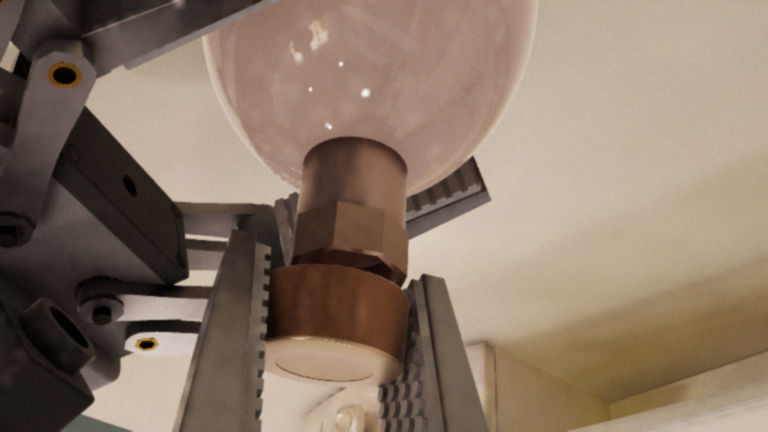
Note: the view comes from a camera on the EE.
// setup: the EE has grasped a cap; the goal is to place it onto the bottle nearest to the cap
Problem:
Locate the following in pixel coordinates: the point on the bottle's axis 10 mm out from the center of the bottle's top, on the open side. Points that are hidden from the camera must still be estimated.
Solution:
[341, 324]
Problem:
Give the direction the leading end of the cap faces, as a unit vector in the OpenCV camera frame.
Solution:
[0.10, -0.89, 0.44]
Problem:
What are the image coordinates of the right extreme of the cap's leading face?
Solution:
[409, 302]
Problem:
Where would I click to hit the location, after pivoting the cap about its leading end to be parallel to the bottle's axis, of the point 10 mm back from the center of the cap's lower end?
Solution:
[329, 340]
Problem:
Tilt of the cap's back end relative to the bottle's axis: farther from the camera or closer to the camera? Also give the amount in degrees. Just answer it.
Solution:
9° farther
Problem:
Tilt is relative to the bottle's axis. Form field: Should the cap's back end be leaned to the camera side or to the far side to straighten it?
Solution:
The back end should be leaned 9° to the camera side.
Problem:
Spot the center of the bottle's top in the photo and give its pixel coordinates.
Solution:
[345, 278]
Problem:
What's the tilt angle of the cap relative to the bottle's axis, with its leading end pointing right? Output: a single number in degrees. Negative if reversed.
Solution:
2
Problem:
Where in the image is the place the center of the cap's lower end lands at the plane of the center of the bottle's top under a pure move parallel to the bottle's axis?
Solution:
[335, 278]
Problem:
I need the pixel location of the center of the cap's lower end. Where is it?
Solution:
[333, 293]
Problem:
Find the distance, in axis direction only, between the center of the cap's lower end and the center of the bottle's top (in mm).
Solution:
3.4
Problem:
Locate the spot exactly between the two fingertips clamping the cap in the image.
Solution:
[324, 307]
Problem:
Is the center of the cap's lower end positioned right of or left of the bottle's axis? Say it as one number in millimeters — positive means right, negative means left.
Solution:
-1.9
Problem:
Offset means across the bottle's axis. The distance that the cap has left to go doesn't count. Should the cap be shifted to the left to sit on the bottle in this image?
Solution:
No
